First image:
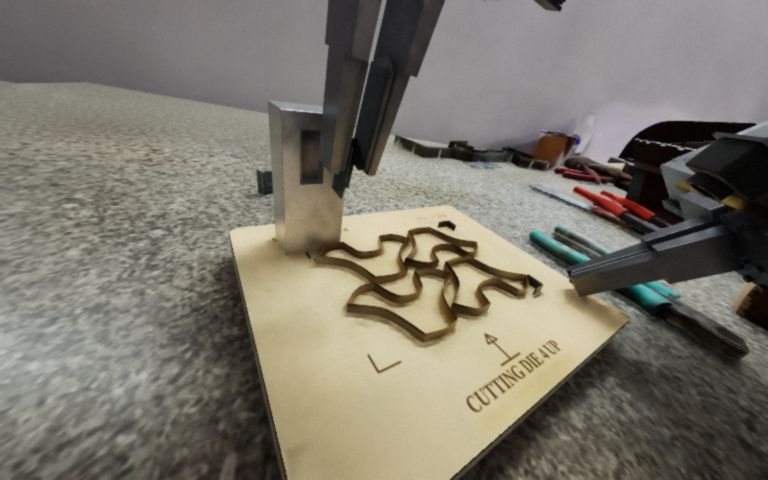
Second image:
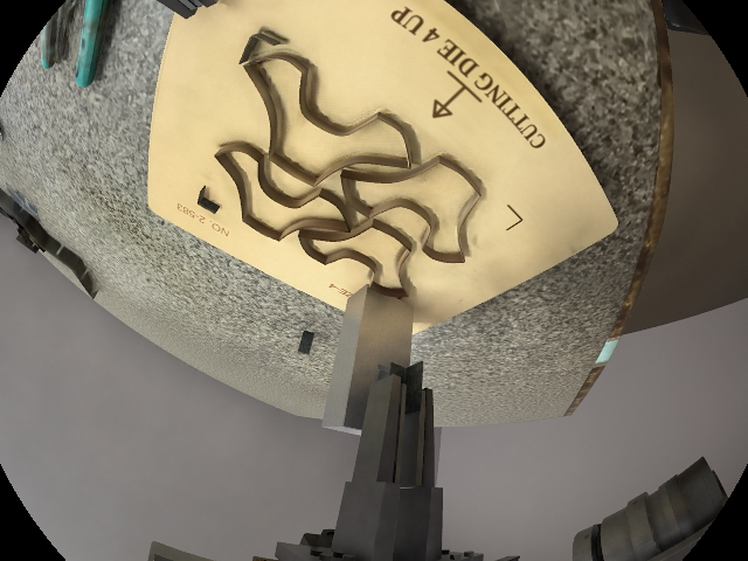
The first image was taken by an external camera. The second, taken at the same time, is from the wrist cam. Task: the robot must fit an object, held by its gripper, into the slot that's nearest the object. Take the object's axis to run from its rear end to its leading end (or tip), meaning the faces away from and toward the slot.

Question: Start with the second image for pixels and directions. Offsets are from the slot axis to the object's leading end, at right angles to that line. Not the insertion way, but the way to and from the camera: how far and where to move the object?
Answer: 9.1 mm farther from the camera
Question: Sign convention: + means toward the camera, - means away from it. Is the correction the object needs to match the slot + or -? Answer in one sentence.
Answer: The correction is -.
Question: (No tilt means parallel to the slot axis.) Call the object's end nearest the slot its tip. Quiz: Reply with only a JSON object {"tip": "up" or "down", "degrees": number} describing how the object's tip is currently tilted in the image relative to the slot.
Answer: {"tip": "down", "degrees": 6}
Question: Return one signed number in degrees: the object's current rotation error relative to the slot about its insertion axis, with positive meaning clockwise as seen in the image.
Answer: 4
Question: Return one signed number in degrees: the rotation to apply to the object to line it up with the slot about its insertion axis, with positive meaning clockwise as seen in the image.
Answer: -4
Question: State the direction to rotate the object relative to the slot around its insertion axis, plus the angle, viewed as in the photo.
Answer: counterclockwise, 4°
